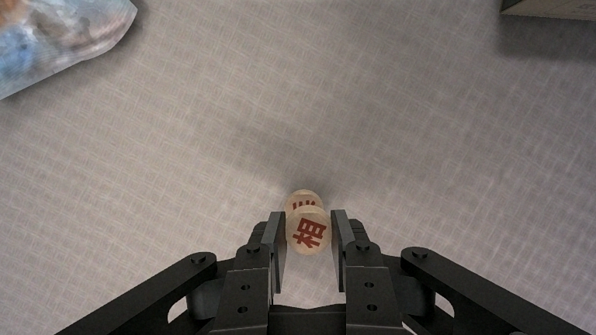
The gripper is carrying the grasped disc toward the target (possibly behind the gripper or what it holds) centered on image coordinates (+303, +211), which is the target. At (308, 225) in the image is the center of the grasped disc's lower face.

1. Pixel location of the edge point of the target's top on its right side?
(322, 211)

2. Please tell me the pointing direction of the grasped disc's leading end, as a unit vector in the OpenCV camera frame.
[0.03, -0.22, 0.98]

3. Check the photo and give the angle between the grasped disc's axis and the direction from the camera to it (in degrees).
23

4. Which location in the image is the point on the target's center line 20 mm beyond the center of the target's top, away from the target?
(303, 220)

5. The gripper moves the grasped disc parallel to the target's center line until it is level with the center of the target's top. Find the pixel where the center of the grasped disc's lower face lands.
(307, 211)

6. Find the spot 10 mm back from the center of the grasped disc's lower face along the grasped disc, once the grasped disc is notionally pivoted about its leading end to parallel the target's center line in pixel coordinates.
(309, 231)

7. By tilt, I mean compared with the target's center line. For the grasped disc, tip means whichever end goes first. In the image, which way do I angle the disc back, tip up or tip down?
Tip down

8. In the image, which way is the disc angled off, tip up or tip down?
Tip up
